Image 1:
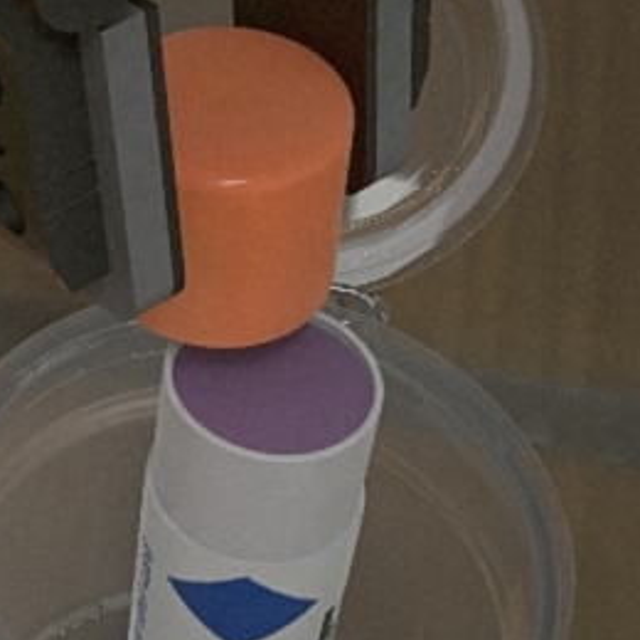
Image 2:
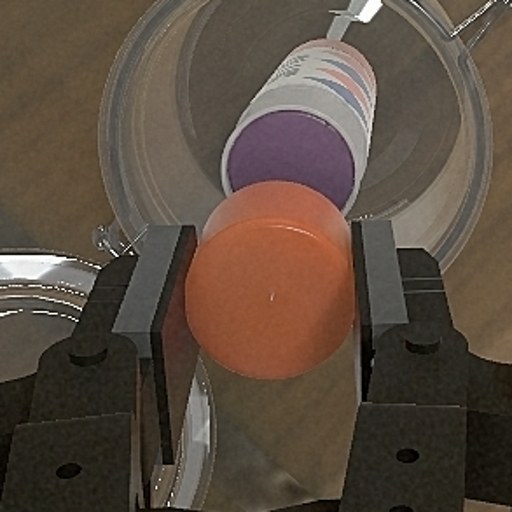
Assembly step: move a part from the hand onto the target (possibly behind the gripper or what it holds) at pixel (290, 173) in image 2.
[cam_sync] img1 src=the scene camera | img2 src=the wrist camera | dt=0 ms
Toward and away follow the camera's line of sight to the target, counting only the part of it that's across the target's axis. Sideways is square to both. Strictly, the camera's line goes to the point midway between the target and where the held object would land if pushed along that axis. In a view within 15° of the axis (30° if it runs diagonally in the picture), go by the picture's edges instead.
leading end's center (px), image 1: (216, 260)
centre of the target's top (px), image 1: (272, 375)
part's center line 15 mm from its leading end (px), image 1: (223, 166)
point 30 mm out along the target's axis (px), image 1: (306, 174)
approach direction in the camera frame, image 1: [-0.01, 0.76, 0.65]
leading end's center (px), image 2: (277, 255)
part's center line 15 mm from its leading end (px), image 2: (273, 282)
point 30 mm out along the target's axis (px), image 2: (271, 219)
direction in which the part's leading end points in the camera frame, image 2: [-0.10, -0.24, 0.96]
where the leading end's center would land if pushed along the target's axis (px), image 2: (281, 244)
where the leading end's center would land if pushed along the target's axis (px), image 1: (211, 298)
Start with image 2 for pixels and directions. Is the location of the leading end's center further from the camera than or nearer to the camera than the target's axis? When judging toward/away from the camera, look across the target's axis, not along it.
further
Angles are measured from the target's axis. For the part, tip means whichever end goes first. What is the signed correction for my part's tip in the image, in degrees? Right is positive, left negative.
3°
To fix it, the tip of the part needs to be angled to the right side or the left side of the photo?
It needs to be angled to the right side.
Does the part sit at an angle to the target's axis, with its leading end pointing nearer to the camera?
no
